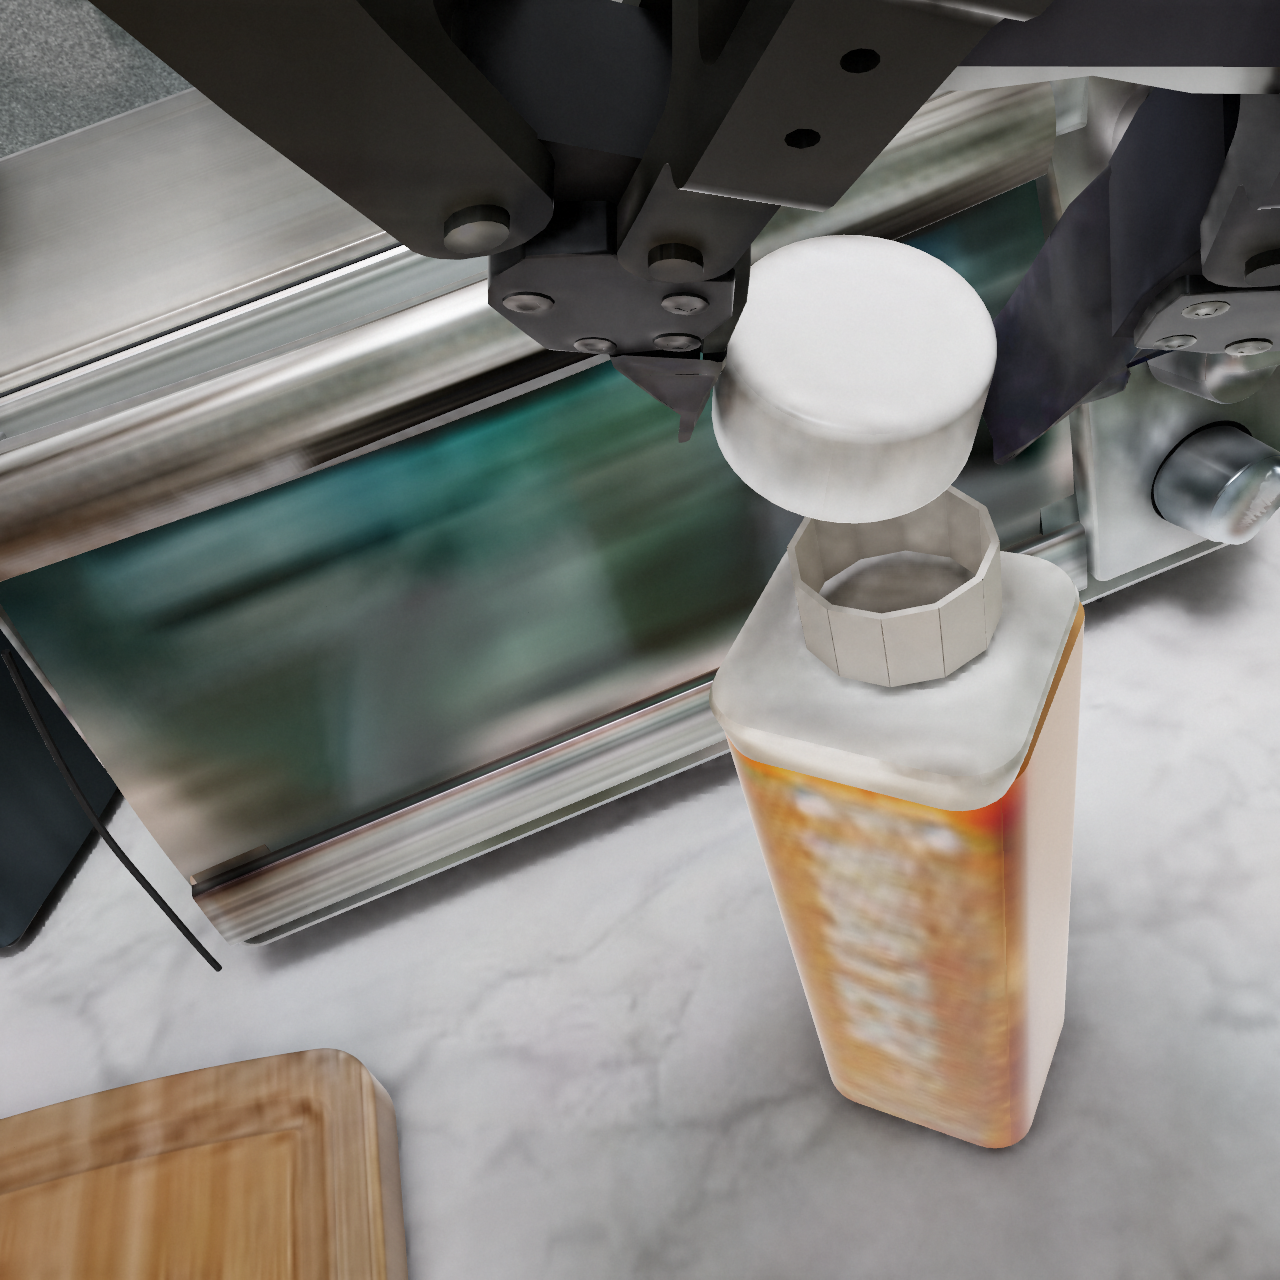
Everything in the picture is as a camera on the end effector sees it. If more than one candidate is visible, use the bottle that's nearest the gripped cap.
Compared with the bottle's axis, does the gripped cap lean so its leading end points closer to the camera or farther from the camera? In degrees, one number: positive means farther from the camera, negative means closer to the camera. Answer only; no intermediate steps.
14.0
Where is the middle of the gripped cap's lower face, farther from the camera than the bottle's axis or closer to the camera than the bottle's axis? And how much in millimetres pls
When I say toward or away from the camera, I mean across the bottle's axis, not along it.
Farther, 0.7 mm
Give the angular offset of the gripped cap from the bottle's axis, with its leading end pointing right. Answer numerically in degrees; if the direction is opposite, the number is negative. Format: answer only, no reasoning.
-14.1
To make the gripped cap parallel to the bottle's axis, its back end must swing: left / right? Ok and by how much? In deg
Left, 14.1°
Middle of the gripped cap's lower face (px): [840, 422]
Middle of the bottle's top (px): [890, 545]
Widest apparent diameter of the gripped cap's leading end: 260 px
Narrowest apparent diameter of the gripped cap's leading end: 198 px
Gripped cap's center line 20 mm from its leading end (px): [860, 331]
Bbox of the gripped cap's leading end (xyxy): [711, 328, 971, 527]
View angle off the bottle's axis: 48.4°
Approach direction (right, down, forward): [0.24, 0.69, 0.69]
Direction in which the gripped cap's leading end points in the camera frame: [0.00, 0.51, 0.86]
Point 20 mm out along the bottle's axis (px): [879, 455]
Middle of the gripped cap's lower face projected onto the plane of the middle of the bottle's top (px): [859, 547]
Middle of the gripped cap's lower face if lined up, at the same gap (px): [874, 418]
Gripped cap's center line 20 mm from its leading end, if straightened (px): [824, 314]
